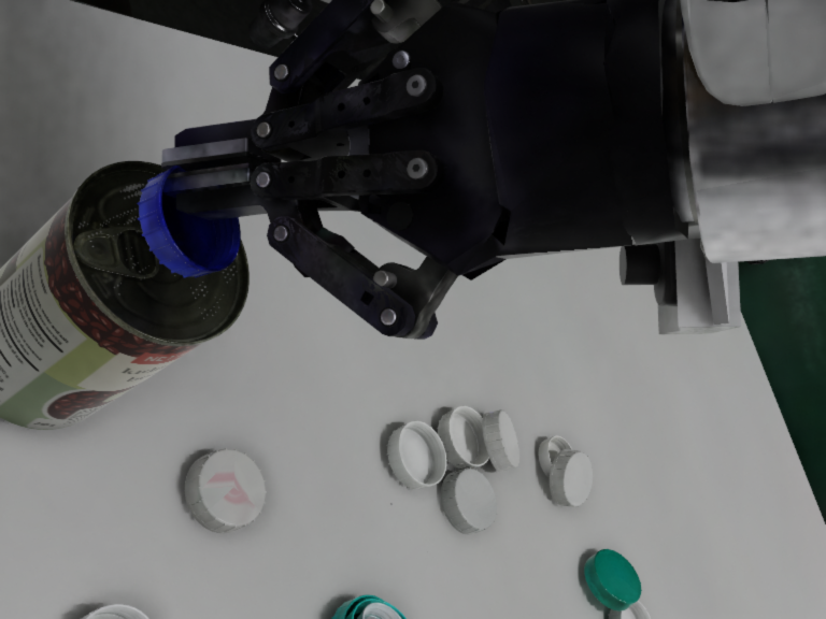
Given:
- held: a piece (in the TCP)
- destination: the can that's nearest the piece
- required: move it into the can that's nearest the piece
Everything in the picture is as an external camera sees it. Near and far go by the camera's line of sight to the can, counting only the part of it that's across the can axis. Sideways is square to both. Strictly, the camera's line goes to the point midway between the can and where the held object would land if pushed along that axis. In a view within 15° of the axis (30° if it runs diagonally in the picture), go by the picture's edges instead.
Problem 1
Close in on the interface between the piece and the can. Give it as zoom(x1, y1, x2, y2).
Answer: zoom(0, 90, 400, 490)
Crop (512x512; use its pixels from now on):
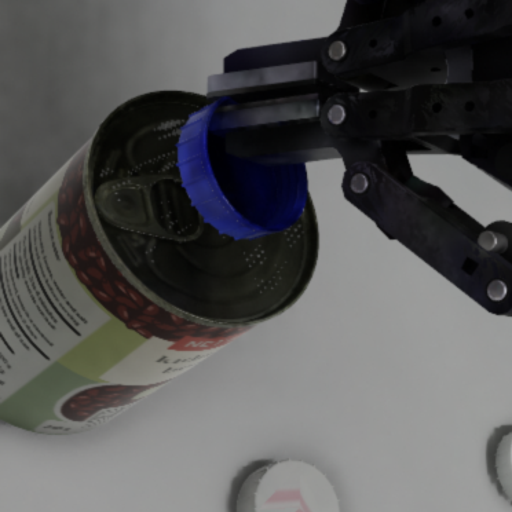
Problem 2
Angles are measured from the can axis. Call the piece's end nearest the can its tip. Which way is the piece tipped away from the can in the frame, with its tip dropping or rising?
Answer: rising
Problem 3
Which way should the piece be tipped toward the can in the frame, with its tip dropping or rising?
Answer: dropping
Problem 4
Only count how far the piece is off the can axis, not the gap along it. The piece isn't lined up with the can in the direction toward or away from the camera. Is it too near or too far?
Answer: Too near
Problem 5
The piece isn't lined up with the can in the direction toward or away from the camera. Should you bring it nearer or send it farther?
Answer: Farther
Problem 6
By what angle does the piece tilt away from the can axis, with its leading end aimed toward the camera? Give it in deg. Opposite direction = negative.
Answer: 6
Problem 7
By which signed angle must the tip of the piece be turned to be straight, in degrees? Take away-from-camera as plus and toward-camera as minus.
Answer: +6°
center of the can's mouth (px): (211, 204)
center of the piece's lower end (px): (228, 174)
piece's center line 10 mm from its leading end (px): (254, 164)
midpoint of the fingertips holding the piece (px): (229, 110)
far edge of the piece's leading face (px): (262, 145)
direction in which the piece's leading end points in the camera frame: [-0.84, 0.24, 0.48]
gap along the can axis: 15.3 mm
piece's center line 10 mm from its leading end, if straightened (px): (247, 158)
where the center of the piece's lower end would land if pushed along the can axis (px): (200, 197)
